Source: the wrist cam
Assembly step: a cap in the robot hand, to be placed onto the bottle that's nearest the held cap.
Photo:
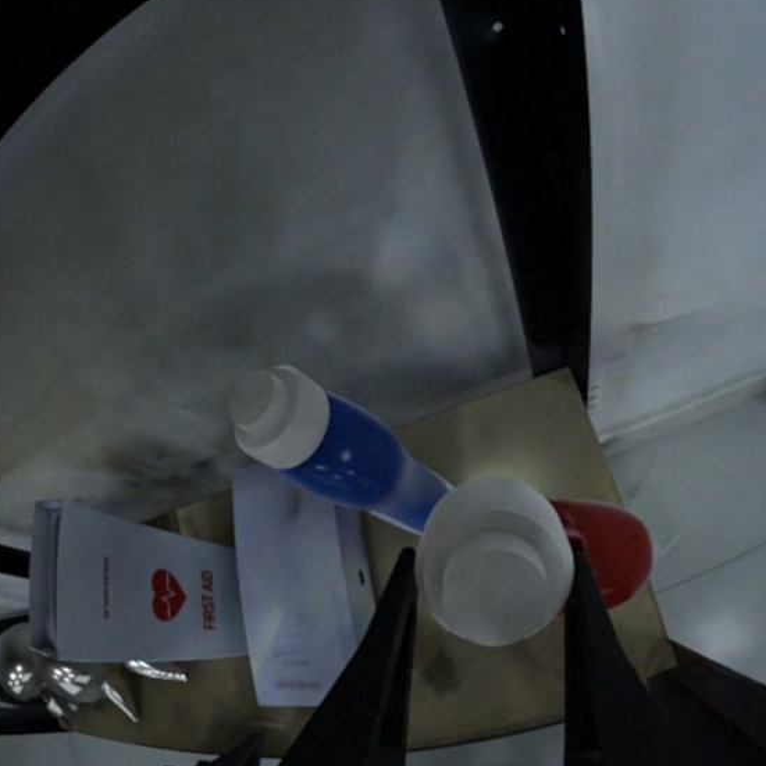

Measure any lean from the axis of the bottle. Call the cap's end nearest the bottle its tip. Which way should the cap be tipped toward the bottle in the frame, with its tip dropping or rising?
dropping
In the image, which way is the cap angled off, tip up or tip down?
Tip up
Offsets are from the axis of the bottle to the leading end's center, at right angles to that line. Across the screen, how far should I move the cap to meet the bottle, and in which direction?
10.5 mm to the right
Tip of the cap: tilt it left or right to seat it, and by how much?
Right by 8.8°
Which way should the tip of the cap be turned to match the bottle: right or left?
Right
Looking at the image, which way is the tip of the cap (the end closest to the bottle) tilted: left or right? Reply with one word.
left
